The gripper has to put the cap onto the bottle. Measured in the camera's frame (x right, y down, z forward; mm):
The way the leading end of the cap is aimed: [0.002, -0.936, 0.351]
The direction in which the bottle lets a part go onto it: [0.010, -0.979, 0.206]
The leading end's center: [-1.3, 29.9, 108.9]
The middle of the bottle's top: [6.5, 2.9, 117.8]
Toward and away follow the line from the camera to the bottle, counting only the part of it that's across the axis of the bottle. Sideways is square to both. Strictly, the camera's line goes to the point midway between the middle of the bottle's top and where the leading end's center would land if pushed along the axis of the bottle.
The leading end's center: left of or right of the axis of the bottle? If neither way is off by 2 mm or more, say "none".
Left

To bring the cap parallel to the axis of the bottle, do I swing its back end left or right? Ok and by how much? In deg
Left, 1°

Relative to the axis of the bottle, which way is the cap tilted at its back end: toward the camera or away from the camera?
Toward

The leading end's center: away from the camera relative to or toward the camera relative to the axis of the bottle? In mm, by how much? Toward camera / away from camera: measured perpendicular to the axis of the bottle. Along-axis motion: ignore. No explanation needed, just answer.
Toward, 3.4 mm
